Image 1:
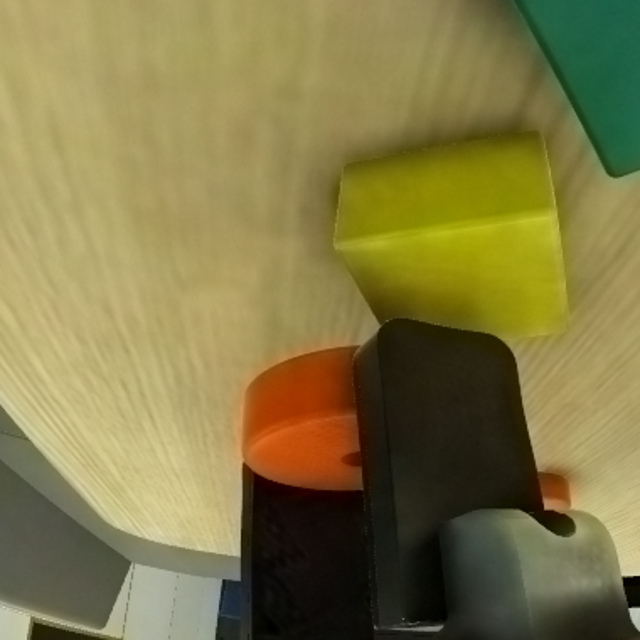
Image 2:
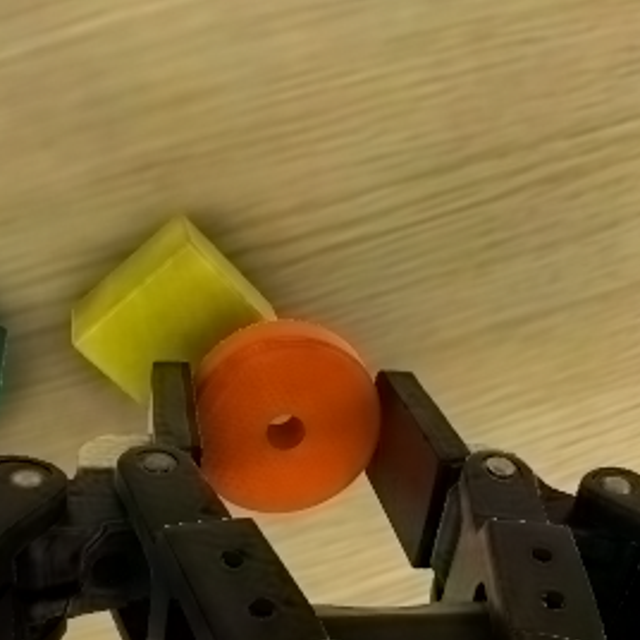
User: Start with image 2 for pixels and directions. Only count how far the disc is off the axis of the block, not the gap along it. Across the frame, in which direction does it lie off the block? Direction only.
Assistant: right

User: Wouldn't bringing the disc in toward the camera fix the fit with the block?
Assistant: Yes

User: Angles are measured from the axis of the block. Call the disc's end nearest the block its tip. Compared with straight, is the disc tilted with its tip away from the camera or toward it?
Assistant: It's tilted with its tip away from the camera.

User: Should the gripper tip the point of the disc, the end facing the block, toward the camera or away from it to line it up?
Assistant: Toward the camera
